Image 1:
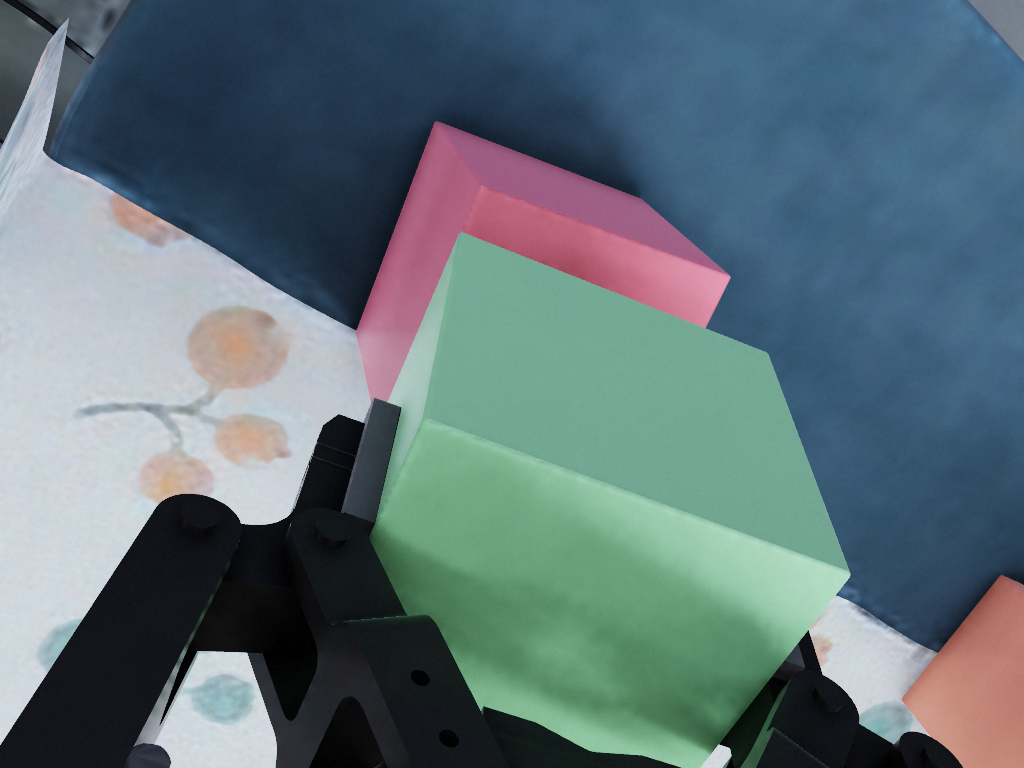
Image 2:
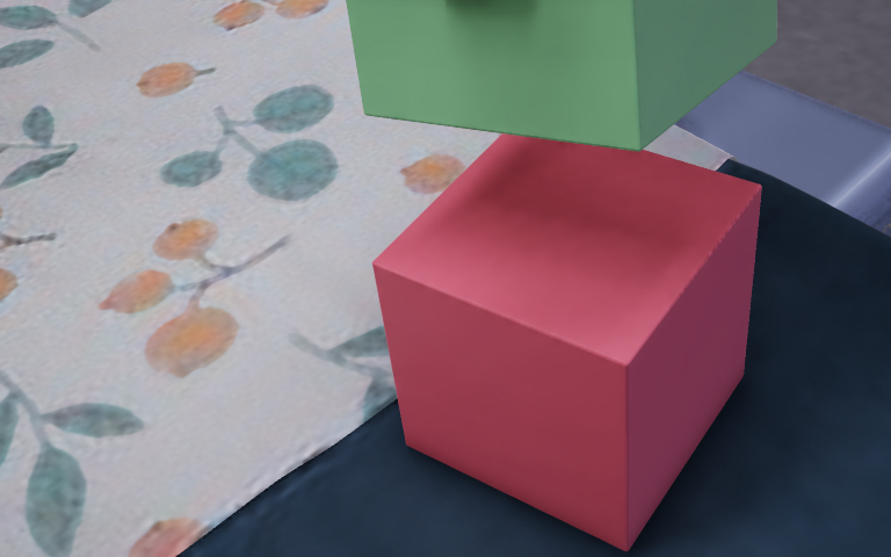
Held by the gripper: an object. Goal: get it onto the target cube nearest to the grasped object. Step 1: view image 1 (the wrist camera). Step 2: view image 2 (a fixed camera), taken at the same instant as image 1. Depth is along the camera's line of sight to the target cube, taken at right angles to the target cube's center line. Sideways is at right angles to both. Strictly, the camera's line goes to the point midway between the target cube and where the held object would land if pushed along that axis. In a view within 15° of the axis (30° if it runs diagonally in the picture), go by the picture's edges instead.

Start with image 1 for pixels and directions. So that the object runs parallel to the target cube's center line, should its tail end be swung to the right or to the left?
Right
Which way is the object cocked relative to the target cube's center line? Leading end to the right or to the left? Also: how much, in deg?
15° right
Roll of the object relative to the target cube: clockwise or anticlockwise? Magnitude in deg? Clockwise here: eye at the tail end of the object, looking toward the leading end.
1° anticlockwise
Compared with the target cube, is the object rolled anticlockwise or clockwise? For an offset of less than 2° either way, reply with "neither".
neither
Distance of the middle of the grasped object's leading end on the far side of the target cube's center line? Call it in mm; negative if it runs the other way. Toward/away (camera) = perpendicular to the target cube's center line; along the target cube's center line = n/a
-5.5
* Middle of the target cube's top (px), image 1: (555, 359)
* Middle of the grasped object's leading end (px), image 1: (549, 424)
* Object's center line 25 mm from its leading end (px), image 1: (549, 493)
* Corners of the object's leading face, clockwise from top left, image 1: (460, 228), (769, 352), (621, 585), (349, 490)
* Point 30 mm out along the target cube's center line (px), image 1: (588, 413)
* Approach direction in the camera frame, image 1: [-0.22, -0.43, 0.88]
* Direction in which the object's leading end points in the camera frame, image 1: [0.03, -0.51, 0.86]
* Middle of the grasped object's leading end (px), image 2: (573, 79)
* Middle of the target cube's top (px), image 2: (568, 222)
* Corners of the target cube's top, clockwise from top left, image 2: (368, 262), (522, 110), (764, 183), (628, 367)
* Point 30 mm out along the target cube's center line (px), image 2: (564, 122)
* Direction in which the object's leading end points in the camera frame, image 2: [0.13, 0.88, 0.46]
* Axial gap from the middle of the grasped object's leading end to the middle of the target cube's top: 34.6 mm
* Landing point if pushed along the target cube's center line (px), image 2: (577, 195)
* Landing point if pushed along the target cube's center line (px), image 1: (515, 360)
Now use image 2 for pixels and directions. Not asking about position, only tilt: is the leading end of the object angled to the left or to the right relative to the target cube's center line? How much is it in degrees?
3° right
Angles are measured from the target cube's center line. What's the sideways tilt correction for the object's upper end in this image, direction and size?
Right, 3°
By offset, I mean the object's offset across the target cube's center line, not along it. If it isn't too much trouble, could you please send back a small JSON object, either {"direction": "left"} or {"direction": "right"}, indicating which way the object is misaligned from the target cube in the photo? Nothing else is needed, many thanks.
{"direction": "right"}
